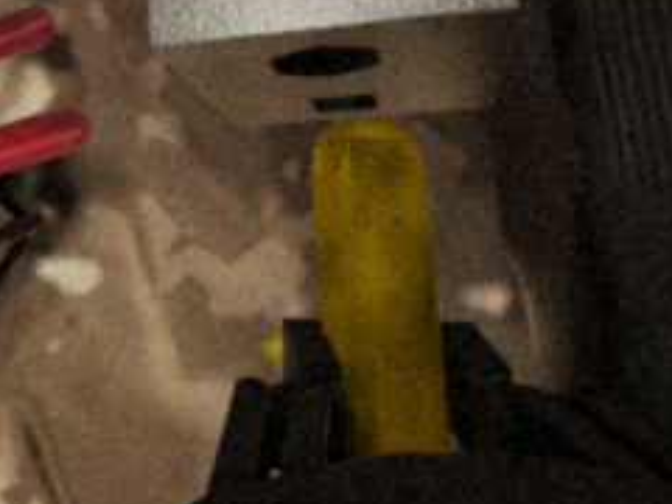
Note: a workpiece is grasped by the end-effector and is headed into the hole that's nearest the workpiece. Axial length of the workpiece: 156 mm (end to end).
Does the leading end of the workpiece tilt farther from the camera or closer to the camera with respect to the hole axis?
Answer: Closer

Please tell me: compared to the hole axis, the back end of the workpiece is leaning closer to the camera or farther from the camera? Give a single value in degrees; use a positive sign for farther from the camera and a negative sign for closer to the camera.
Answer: 10.0

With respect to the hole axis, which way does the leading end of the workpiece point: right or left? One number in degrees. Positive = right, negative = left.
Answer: 5.0

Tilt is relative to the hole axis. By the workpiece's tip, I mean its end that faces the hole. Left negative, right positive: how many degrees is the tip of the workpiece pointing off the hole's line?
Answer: 5.0°

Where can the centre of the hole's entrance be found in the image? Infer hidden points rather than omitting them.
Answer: [324, 62]

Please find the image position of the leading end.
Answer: [365, 119]

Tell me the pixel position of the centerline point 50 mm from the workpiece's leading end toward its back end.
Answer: [380, 369]

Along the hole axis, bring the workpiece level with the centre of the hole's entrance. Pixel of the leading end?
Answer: [356, 59]
